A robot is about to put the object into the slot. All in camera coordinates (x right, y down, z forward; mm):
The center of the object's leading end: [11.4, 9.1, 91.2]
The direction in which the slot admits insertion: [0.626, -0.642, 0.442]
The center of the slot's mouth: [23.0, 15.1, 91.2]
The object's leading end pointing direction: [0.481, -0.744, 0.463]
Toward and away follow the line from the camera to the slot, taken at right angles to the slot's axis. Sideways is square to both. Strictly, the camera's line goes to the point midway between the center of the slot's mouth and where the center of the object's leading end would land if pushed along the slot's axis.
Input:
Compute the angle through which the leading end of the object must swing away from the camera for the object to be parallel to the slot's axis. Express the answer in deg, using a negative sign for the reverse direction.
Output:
1

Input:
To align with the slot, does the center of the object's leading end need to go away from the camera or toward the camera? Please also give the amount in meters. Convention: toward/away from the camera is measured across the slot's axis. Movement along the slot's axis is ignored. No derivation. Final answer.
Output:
away, 0.0015 m

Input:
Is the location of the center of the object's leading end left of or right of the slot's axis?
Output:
left

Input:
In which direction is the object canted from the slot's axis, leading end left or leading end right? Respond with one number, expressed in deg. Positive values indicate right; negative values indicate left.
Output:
-10
